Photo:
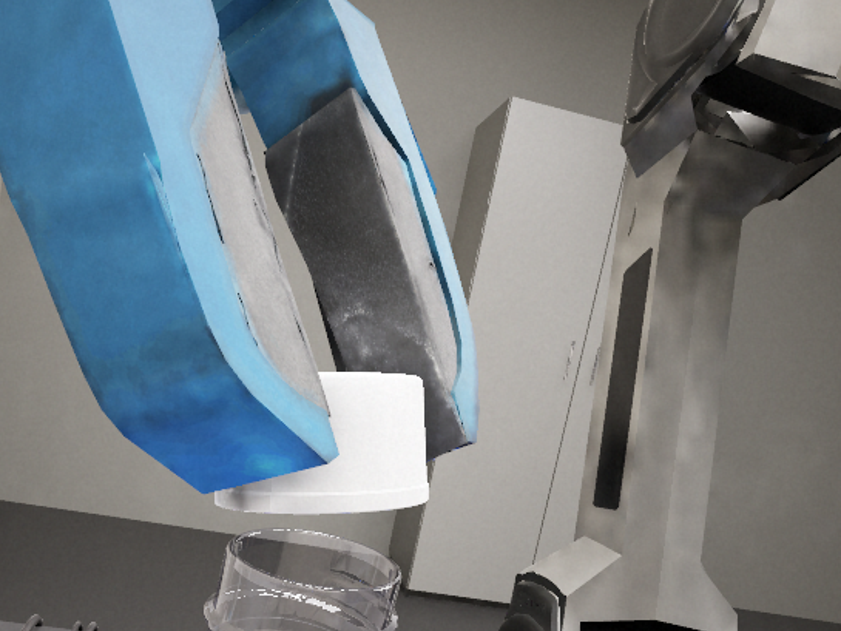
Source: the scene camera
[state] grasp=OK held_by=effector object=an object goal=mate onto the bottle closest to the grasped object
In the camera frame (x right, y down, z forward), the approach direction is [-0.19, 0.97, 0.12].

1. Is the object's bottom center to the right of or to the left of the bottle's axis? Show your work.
Bottom at (322, 499), bottle at (316, 554)
Gap along the axis ≈ 10.0 mm
Pushed straight on, it lands at (313, 549)
Its miss has a component of 4.2 px left
Scale that way ≈ 5.21 px/mm
Offset = 4.2 / 5.21 = 0.8 mm
Answer: Left
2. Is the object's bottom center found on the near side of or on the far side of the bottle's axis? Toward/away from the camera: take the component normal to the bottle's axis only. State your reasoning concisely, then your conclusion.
Bottom at (322, 499), bottle at (316, 554)
Gap along the axis ≈ 10.0 mm
Pushed straight on, it lands at (313, 549)
Its miss has a component of 4.5 px to the far side
Scale that way ≈ 1.7 px/mm
Offset = 4.5 / 1.7 = 2.6 mm
Answer: Far side
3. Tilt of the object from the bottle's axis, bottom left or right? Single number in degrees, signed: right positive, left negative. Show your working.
Bottom at (322, 499)
20 mm back along its center line: (321, 395)
If it were straight, that would be at (342, 398)
The difference has a component of 20.7 px left
At about 5.25 px/mm, that's 20.7 / 5.25 = 3.9 mm
Its upper end leans asin(3.9 / 20) = 11° that way, so its bottom points right
Answer: 11
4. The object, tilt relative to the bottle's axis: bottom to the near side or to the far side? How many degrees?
Near side, 8°
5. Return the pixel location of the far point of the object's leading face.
(327, 489)
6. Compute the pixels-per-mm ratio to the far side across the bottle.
1.7
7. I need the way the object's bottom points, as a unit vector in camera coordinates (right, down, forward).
[0.01, 1.00, -0.01]
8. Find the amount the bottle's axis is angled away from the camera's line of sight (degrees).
71°
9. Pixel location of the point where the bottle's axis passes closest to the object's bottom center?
(326, 504)
